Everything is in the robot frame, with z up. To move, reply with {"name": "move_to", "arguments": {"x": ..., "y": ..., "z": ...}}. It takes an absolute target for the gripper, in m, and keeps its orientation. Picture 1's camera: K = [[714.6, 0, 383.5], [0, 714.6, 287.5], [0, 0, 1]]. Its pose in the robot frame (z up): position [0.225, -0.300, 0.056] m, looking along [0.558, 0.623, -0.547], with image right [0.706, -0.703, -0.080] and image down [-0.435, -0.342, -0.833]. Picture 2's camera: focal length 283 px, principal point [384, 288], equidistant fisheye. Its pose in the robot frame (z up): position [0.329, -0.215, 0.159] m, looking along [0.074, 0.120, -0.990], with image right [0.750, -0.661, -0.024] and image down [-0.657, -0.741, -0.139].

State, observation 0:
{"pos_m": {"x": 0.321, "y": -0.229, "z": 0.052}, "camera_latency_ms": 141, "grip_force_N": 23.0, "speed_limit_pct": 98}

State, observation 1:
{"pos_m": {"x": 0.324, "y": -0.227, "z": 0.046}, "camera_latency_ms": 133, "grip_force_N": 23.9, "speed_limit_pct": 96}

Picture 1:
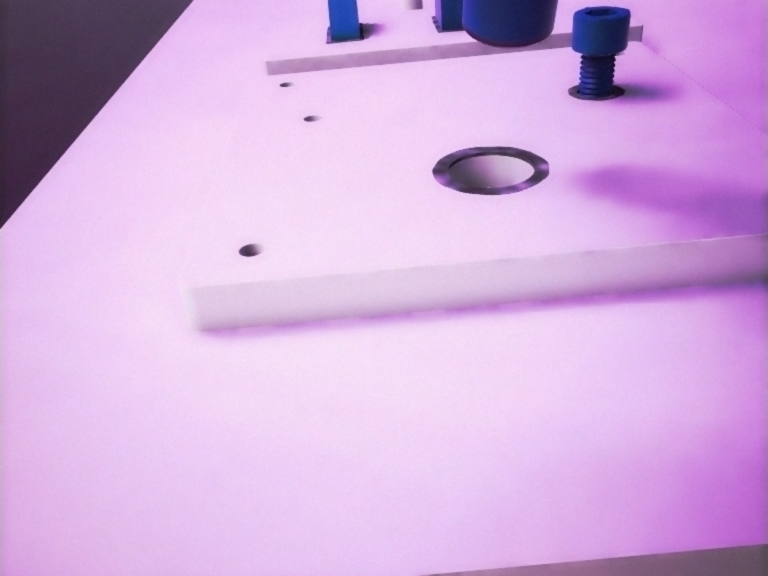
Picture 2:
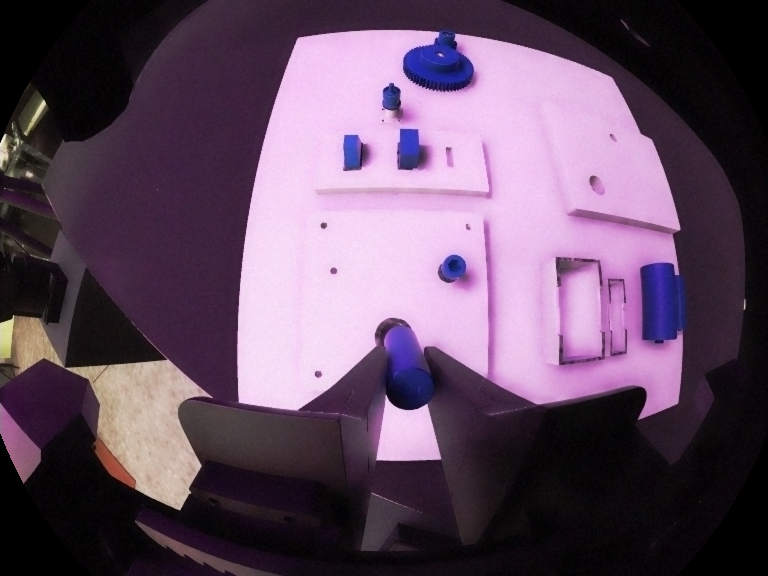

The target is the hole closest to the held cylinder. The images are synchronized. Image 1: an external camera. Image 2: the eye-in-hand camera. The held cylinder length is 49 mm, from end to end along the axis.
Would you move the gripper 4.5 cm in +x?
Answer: {"name": "move_to", "arguments": {"x": 0.369, "y": -0.227, "z": 0.046}}

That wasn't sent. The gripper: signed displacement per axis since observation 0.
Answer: {"x": 0.003, "y": 0.002, "z": -0.006}

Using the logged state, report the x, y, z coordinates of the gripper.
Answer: {"x": 0.324, "y": -0.227, "z": 0.046}
